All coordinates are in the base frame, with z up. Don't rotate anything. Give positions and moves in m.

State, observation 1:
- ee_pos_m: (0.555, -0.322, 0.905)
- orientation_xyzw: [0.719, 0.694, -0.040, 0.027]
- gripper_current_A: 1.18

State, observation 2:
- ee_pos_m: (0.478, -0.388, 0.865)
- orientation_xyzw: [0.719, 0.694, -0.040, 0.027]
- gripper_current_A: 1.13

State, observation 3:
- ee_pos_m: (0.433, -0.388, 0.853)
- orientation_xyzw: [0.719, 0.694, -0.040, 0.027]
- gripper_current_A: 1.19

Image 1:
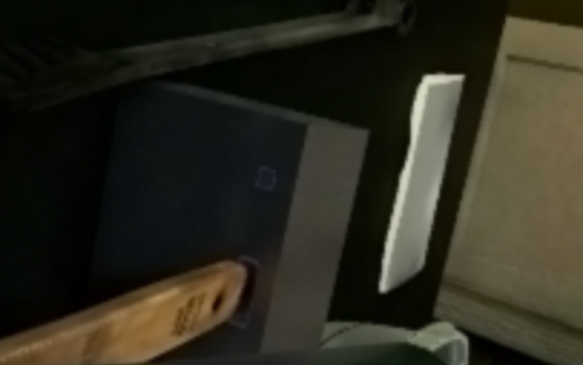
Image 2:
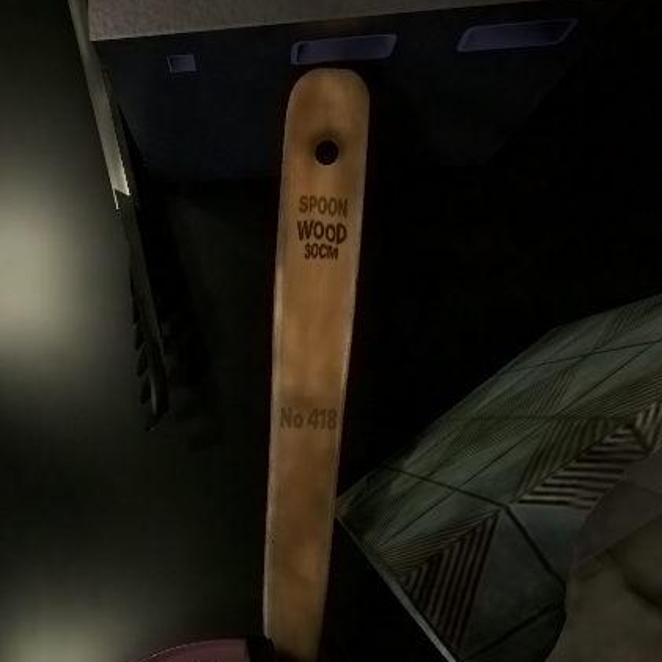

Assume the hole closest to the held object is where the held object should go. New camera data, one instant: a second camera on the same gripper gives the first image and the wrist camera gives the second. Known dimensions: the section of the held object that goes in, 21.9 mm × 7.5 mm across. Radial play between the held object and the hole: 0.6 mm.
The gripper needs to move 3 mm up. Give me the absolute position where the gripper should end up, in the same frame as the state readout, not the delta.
(0.433, -0.388, 0.856)
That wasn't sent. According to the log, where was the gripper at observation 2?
(0.478, -0.388, 0.865)
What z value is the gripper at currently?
0.853 m
